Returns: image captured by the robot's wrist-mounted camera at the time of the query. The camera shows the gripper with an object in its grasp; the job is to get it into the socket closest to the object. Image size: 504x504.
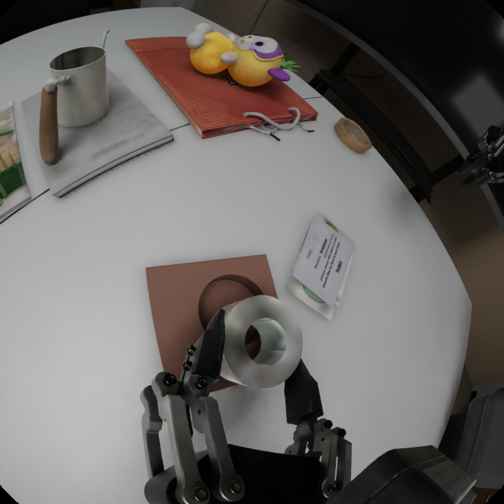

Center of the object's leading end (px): (243, 342)
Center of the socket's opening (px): (234, 310)
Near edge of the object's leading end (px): (204, 352)
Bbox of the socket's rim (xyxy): [198, 274, 268, 347]
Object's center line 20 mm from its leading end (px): (256, 342)
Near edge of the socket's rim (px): (198, 316)
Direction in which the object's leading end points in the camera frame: [-0.49, 0.33, 0.80]
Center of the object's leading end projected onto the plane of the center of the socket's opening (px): (233, 342)

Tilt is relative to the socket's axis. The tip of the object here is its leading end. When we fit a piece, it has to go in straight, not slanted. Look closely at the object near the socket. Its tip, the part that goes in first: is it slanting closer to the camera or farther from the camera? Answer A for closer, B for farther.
A

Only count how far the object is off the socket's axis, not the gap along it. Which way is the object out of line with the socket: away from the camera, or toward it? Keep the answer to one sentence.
It is out of line toward the camera.

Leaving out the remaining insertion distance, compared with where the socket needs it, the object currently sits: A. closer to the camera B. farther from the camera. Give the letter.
A
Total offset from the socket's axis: 29 mm
